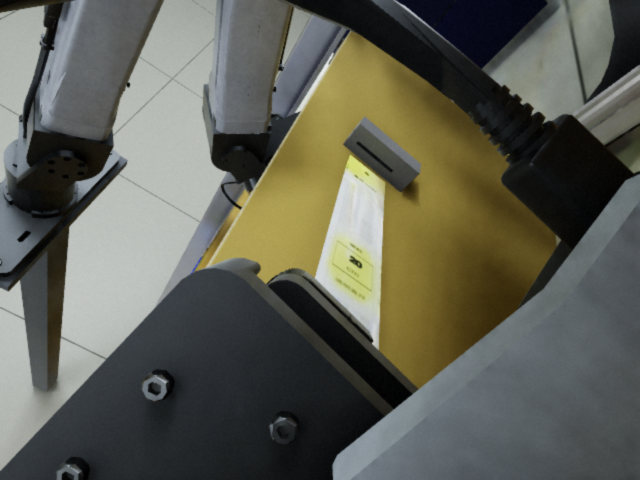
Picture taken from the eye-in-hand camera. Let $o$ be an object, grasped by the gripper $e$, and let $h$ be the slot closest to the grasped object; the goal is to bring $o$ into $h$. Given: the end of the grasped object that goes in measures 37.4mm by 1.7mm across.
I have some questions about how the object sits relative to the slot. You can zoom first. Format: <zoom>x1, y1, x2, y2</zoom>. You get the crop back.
<zoom>320, 100, 460, 240</zoom>
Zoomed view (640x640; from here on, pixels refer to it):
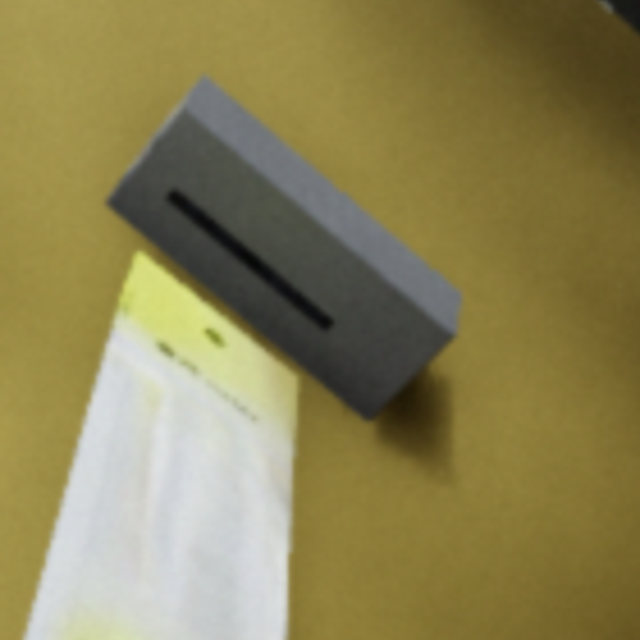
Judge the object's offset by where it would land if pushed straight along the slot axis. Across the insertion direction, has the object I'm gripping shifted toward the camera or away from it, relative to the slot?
It has shifted away from the camera.
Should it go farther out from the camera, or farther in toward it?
Farther in toward the camera, 7.3 mm.
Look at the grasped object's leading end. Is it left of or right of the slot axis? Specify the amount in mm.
Left, 1.7 mm
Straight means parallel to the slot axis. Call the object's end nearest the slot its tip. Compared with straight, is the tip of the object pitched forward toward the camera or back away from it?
The tip is pitched back away from the camera.
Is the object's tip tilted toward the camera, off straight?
No.
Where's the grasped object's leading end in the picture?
(217, 316)
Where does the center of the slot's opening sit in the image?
(250, 260)
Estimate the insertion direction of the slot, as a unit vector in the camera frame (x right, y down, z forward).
[0.24, -0.49, 0.84]
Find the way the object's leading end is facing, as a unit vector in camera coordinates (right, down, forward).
[0.15, -0.48, 0.86]
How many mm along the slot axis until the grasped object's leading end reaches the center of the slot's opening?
13.0 mm
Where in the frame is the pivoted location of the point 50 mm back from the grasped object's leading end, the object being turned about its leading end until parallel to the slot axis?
(172, 427)
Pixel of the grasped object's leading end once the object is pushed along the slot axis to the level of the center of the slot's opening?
(227, 292)
